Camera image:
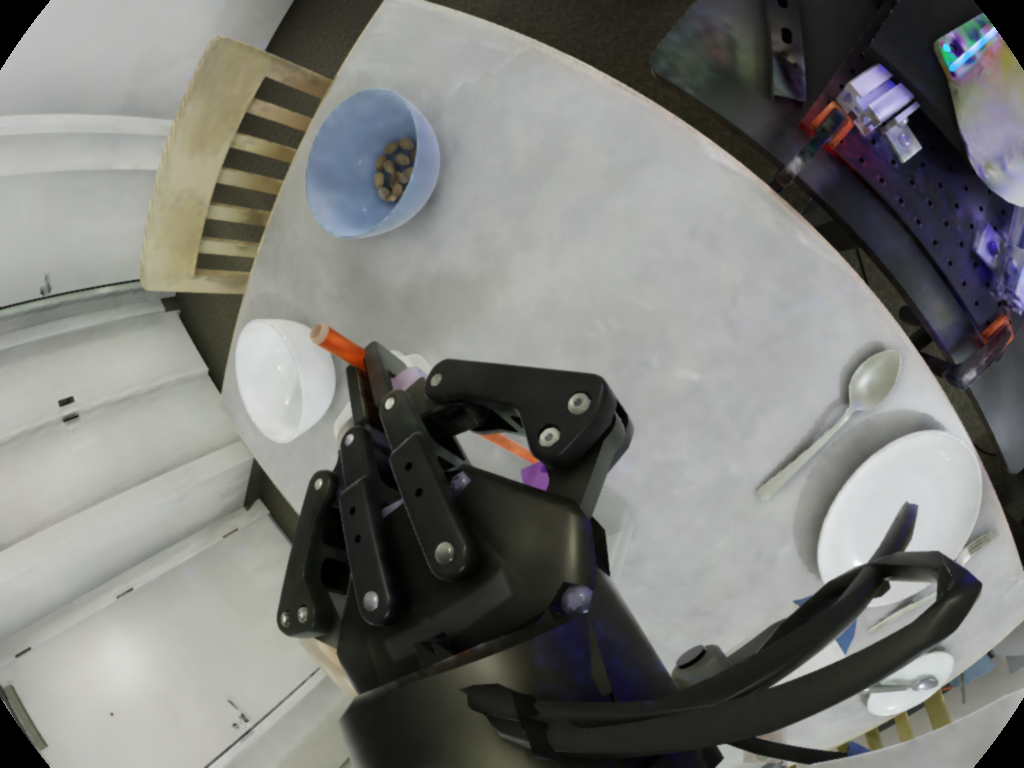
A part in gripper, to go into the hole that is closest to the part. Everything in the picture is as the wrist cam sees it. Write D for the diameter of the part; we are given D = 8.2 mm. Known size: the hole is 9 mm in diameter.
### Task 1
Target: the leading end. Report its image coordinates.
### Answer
(534, 459)
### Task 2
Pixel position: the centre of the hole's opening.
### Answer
(545, 468)
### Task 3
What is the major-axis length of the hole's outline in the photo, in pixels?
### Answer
11 px
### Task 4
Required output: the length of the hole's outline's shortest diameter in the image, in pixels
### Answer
9 px
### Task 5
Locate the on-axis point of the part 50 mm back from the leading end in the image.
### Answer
(510, 445)
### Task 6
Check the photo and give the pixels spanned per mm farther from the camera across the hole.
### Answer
1.0
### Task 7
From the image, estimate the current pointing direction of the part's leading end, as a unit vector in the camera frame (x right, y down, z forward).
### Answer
[0.39, 0.35, 0.85]
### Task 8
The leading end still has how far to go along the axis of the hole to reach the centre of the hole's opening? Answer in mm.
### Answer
10.6 mm
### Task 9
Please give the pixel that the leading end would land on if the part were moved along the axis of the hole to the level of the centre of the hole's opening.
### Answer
(541, 463)
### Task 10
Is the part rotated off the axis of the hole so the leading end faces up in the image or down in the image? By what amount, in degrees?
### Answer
Up, 0.7°
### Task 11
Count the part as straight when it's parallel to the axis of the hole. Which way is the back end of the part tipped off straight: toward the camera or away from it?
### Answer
The back end is tipped toward the camera.
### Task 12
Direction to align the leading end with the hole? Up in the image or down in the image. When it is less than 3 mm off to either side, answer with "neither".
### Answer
neither
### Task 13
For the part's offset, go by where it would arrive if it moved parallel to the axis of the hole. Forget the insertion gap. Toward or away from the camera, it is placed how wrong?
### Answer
Too far away from the camera
